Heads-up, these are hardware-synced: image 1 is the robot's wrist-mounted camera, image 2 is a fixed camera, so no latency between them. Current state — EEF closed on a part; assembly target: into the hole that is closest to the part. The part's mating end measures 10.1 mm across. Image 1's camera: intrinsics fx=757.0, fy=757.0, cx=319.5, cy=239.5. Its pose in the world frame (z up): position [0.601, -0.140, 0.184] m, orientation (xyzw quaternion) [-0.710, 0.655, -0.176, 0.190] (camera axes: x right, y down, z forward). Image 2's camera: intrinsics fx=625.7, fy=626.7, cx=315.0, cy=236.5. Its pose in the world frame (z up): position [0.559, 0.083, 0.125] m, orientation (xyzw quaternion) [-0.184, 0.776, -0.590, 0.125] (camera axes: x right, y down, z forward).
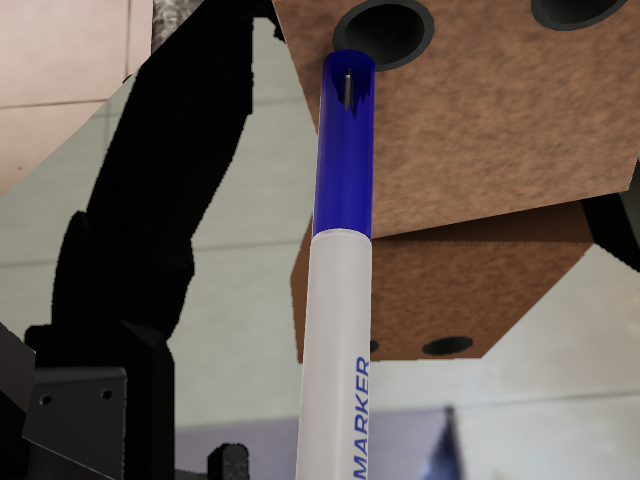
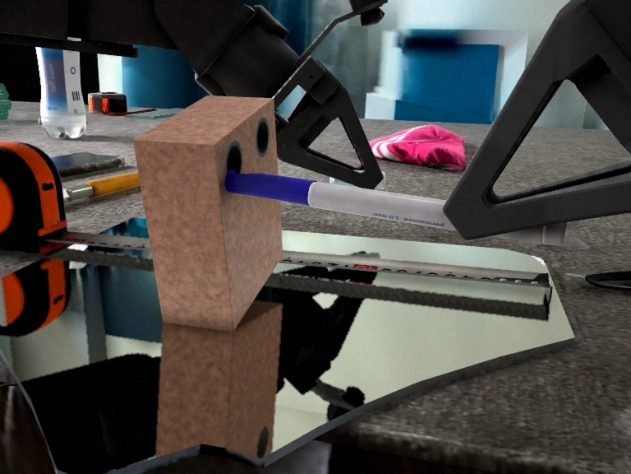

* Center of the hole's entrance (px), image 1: [383, 35]
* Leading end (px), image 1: [348, 66]
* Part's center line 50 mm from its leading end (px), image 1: [338, 306]
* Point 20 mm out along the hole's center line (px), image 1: [400, 120]
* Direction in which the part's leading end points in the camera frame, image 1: [0.05, -0.88, 0.47]
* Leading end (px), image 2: [231, 180]
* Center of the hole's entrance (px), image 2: [234, 163]
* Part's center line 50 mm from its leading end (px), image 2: [340, 197]
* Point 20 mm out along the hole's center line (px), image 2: [278, 166]
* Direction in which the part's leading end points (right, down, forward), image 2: [-0.91, -0.16, 0.37]
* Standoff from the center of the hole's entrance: 0.9 mm
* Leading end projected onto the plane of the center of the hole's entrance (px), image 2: [228, 180]
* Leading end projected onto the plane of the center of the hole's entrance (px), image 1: [348, 62]
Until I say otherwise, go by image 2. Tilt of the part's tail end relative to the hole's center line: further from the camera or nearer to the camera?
Nearer
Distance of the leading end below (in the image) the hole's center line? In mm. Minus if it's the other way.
7.5
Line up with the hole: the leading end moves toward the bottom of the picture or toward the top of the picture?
Up
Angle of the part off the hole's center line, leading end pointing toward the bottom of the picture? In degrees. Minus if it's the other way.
-3.6
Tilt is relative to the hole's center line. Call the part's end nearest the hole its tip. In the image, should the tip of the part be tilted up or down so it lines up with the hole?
down
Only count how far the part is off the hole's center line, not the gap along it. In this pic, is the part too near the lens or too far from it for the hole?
Too near
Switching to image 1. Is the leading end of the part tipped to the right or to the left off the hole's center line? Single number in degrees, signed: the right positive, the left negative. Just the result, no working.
9.1
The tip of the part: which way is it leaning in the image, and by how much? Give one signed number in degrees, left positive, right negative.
-9.1°
